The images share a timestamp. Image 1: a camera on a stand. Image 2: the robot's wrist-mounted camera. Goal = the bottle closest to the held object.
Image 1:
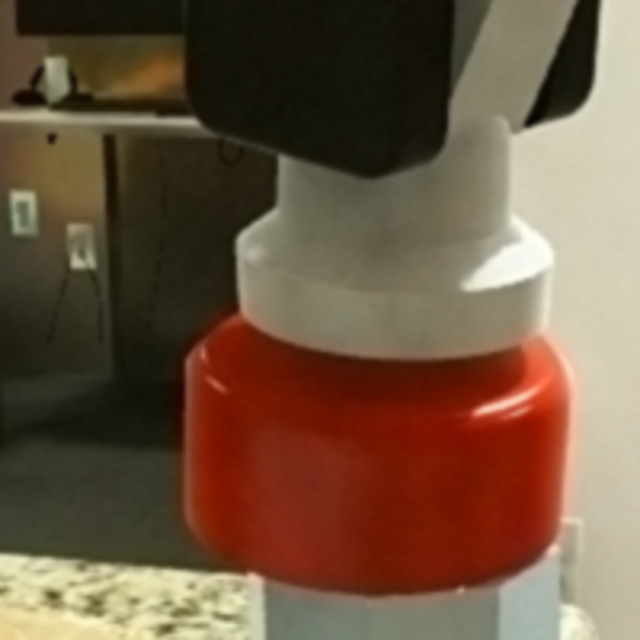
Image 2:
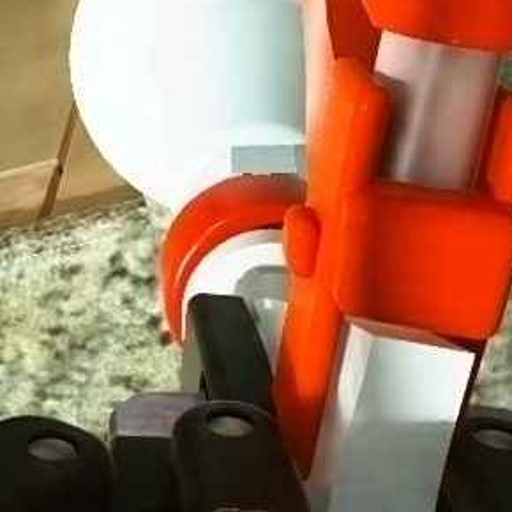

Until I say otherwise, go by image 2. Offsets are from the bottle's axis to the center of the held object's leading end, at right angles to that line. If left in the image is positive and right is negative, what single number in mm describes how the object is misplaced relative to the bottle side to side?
+1.1 mm
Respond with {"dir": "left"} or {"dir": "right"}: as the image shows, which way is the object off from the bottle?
{"dir": "left"}
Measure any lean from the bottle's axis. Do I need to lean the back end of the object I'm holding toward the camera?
No.
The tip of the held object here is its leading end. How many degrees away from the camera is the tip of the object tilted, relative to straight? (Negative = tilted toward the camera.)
6°
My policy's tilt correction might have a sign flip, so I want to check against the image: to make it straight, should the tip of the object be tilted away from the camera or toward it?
The tip should be tilted toward the camera.
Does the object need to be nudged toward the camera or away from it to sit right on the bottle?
Toward it
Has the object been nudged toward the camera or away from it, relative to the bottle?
Away from it
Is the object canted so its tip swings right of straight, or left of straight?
Left
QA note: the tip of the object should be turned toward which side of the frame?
Right
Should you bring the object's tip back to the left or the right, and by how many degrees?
The right, 6°
